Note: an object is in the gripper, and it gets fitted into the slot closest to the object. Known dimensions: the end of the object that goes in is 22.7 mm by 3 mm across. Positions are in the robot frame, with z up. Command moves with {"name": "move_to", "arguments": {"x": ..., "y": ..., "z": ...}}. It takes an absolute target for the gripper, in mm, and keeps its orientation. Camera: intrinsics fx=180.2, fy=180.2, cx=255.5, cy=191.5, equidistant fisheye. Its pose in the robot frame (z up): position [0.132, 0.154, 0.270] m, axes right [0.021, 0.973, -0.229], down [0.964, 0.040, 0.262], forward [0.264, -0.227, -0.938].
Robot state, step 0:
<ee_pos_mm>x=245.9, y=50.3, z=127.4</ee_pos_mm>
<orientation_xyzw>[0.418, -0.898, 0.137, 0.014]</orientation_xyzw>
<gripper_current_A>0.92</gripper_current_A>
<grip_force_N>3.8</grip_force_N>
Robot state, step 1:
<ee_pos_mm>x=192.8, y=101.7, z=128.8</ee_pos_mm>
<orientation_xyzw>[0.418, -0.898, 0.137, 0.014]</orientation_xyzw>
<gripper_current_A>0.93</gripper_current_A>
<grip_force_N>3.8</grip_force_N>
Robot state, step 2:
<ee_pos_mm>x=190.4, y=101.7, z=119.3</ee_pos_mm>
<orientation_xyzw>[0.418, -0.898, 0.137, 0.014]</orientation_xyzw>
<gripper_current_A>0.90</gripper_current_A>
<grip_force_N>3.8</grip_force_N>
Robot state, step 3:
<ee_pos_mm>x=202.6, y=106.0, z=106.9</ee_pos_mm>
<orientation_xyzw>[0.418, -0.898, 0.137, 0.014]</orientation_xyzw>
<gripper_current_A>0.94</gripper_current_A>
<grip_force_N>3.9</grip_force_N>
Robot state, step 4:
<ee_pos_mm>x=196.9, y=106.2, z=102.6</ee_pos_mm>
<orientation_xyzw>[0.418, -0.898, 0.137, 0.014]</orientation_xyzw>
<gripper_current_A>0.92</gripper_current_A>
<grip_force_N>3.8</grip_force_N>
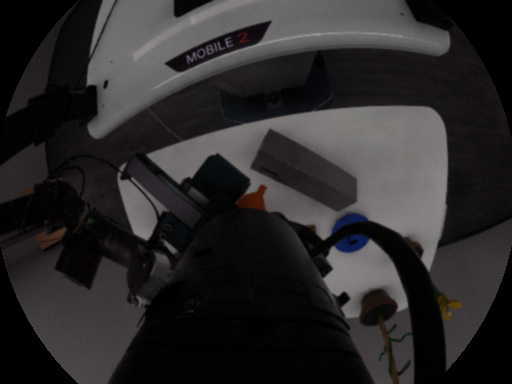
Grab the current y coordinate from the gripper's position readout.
106.2
